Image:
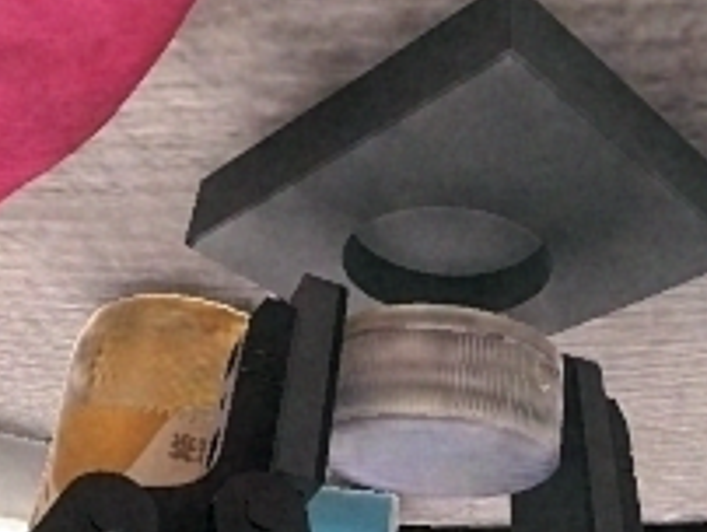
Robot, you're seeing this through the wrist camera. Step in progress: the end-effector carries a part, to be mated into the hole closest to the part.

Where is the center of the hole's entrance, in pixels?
(446, 267)
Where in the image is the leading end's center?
(440, 363)
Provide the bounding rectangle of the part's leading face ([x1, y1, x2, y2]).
[319, 302, 562, 410]
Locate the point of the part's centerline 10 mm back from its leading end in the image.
(435, 418)
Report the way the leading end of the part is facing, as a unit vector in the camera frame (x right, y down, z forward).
[0.09, -0.70, 0.71]
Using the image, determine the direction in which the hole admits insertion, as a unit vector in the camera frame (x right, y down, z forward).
[0.07, -0.71, 0.70]
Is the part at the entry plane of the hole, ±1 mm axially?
no
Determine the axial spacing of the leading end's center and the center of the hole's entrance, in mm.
27.8 mm
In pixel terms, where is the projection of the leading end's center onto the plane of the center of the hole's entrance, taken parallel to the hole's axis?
(448, 224)
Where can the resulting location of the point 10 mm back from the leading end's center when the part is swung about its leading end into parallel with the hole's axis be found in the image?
(436, 418)
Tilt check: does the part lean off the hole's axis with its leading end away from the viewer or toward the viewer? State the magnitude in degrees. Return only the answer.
away, 0.2°
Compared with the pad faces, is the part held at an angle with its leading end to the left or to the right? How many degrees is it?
left, 1.3°
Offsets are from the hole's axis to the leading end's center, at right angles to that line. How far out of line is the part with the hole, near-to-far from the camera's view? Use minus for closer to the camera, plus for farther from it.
-14.7 mm
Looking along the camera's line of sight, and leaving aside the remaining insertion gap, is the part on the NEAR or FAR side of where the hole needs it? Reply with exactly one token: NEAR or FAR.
NEAR
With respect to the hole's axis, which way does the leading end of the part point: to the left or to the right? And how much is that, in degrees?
right, 1.3°
